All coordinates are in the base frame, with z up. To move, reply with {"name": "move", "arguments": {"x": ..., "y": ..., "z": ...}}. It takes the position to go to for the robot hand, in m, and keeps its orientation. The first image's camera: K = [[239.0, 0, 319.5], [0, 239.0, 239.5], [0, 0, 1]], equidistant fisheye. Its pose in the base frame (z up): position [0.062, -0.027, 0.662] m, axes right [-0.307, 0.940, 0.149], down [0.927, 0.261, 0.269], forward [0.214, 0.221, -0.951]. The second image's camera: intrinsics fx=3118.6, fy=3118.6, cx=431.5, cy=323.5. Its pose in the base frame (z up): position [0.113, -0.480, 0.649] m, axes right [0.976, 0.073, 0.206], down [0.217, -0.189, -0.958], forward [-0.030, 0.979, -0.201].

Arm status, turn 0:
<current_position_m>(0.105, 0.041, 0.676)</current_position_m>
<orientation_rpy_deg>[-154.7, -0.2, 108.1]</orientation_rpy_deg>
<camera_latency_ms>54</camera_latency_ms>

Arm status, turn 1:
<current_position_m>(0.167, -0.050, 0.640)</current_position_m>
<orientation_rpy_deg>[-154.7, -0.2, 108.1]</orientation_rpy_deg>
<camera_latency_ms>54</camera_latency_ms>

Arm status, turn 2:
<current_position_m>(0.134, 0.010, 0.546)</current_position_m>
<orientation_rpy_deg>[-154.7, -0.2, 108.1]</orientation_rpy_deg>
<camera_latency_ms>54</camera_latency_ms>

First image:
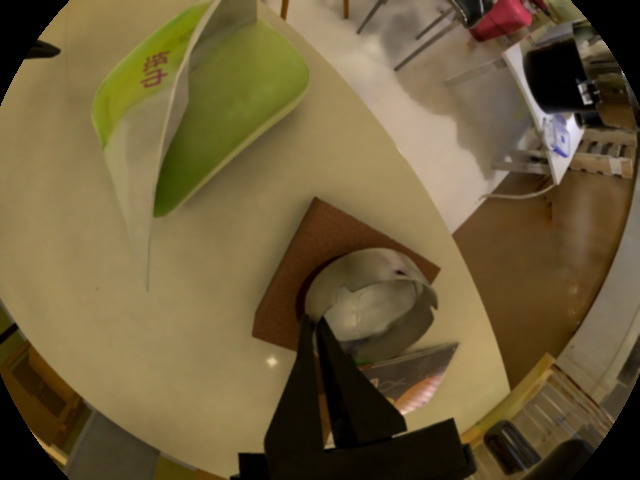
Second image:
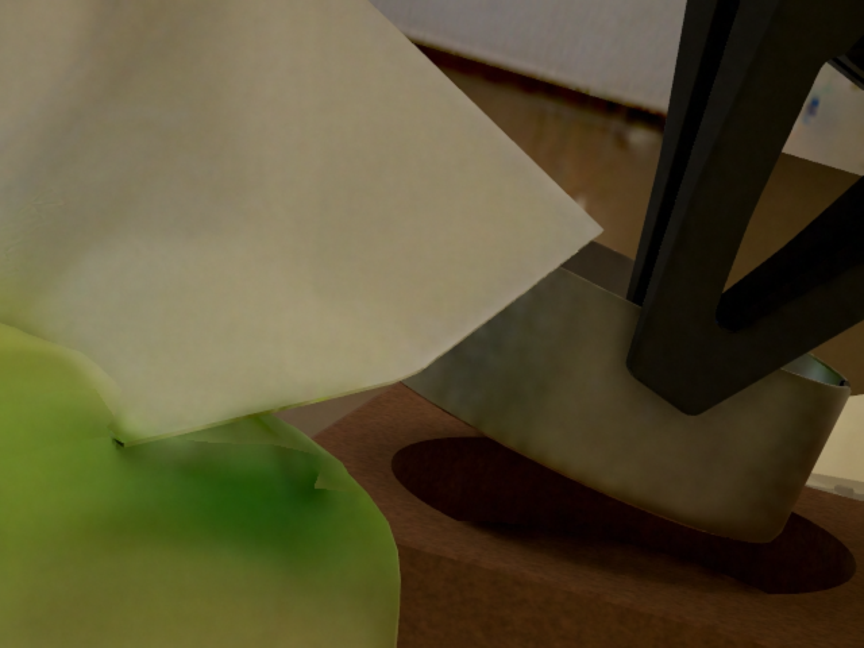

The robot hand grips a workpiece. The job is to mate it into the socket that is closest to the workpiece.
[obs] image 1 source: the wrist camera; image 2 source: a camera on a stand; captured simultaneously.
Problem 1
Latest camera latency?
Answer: 54 ms
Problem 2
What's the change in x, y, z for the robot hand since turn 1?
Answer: (-0.033, 0.060, -0.094)
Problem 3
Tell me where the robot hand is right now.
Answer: (0.134, 0.010, 0.546)
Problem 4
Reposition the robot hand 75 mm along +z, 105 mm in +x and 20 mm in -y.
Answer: {"name": "move", "arguments": {"x": 0.239, "y": -0.010, "z": 0.621}}
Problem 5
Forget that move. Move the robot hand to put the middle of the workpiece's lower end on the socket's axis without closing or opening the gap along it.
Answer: {"name": "move", "arguments": {"x": 0.147, "y": 0.008, "z": 0.546}}
